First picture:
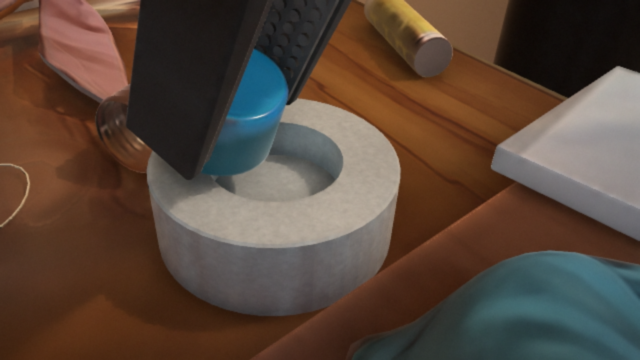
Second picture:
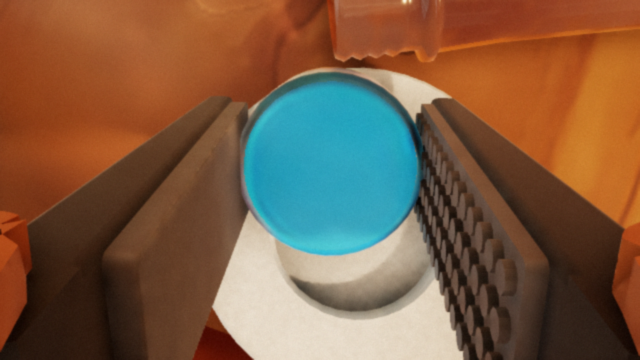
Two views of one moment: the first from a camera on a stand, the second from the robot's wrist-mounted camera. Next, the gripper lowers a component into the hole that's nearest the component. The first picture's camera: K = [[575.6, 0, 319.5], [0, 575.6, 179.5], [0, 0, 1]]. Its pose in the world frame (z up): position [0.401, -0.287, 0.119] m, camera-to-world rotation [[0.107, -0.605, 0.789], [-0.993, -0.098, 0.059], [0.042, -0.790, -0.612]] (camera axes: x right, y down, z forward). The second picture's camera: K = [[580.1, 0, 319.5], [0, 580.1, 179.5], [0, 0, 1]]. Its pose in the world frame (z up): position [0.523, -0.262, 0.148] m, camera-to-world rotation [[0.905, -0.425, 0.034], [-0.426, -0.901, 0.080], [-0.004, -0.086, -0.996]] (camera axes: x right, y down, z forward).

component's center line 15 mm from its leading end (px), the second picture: (330, 162)
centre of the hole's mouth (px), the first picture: (275, 158)
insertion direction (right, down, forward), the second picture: [0.00, 0.09, 1.00]
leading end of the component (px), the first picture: (214, 132)
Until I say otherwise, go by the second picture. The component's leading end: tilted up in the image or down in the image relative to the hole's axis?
up
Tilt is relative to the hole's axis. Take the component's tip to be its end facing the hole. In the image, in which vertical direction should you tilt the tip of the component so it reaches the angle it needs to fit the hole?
Down
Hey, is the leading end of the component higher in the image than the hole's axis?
yes
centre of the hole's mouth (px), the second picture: (358, 228)
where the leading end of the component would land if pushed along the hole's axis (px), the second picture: (330, 151)
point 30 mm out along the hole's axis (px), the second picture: (370, 228)
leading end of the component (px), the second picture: (331, 147)
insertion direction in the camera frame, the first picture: [-0.04, 0.79, 0.61]
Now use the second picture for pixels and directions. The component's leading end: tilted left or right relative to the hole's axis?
right
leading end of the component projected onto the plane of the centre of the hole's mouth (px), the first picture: (215, 148)
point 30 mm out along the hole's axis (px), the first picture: (274, 59)
